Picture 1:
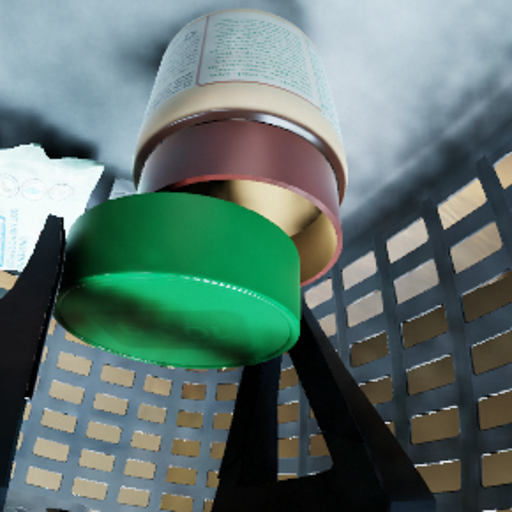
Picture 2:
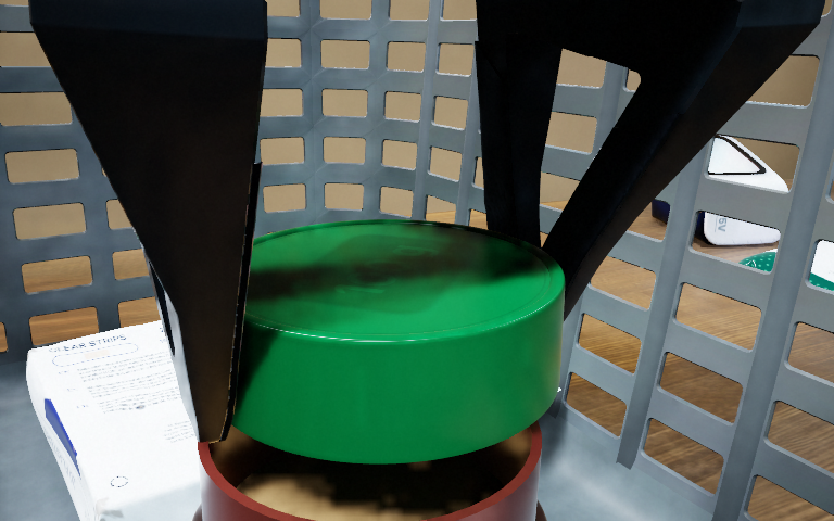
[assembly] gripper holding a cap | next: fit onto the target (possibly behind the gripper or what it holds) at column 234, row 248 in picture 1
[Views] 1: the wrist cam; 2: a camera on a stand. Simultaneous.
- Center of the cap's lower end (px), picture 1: [181, 267]
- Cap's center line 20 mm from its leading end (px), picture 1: [172, 332]
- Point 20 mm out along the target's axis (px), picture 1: [228, 315]
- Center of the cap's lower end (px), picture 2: [385, 363]
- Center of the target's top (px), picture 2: [372, 422]
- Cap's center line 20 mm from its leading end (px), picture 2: [385, 267]
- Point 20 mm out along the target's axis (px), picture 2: [373, 316]
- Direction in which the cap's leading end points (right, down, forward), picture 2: [-0.01, 0.95, 0.32]
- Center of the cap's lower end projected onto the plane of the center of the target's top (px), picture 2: [385, 380]
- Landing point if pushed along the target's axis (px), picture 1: [182, 256]
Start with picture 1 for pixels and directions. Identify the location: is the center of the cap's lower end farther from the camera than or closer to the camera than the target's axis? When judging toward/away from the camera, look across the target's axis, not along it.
Farther
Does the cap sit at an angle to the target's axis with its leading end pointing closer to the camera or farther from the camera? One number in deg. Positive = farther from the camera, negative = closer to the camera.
0
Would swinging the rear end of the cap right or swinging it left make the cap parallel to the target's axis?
Left
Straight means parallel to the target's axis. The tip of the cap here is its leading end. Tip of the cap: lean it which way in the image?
Right
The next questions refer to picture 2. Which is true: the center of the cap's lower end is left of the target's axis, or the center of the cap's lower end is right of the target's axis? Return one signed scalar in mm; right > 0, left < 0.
2
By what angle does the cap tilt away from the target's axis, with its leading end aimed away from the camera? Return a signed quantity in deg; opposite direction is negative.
1
